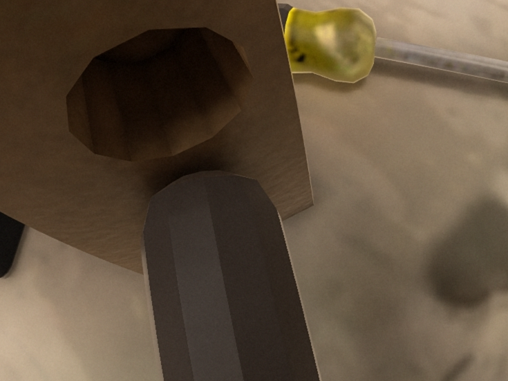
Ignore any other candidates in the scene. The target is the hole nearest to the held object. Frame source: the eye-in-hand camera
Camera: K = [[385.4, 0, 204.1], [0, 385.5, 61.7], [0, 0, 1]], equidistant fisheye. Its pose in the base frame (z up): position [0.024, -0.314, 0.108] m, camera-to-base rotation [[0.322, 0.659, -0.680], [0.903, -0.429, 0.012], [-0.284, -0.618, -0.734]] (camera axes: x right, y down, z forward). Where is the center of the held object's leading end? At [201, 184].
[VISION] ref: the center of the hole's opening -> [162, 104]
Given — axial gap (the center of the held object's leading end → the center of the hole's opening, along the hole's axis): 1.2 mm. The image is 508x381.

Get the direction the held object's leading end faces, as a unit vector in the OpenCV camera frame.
[-0.18, -0.75, 0.64]

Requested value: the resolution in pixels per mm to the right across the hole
7.7

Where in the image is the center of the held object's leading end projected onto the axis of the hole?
[165, 111]

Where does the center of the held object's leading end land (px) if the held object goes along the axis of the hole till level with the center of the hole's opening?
[198, 178]

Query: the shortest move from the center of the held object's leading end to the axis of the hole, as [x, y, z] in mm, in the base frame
[0.0, 2.3, 22.8]

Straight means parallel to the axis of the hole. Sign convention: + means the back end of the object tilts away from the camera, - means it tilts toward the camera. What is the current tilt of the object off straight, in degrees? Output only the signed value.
+4

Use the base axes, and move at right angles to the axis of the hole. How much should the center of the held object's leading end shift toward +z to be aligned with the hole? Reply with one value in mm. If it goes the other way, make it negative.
22.8

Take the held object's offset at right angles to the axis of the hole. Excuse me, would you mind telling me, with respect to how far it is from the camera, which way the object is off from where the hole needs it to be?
Too far from the camera

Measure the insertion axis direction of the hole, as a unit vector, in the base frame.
[-1.00, 0.00, 0.00]
